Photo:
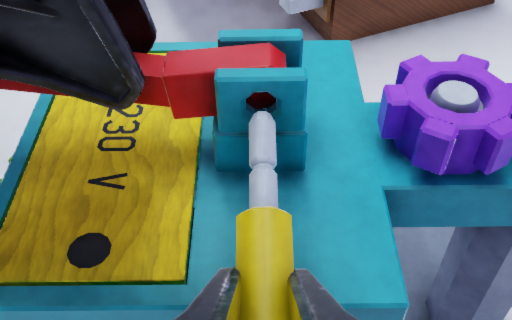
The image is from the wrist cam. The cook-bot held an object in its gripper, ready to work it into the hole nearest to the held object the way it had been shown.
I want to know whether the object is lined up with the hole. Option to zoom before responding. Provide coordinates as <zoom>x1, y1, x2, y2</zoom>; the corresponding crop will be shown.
<zoom>160, 70, 330, 240</zoom>
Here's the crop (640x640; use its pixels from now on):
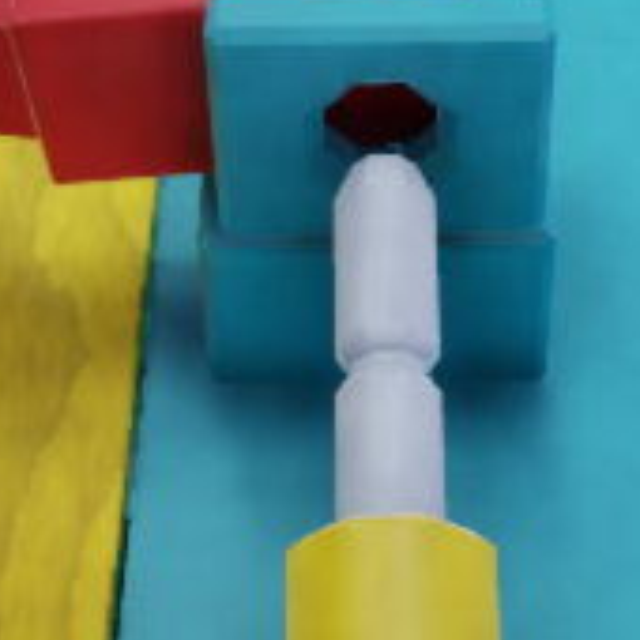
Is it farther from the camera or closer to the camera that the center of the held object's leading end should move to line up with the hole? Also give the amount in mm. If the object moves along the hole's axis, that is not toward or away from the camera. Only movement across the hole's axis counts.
closer, 0.1 mm
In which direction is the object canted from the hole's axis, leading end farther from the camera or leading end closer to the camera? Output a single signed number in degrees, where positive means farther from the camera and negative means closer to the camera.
-16
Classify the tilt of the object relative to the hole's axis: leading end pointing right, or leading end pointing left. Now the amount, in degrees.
left, 1°
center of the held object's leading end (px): [384, 168]
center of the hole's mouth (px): [381, 139]
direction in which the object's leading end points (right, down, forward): [-0.01, -0.88, 0.48]
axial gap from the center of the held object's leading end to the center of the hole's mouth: 3.6 mm
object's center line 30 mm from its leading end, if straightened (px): [381, 446]
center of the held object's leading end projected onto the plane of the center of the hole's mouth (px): [384, 140]
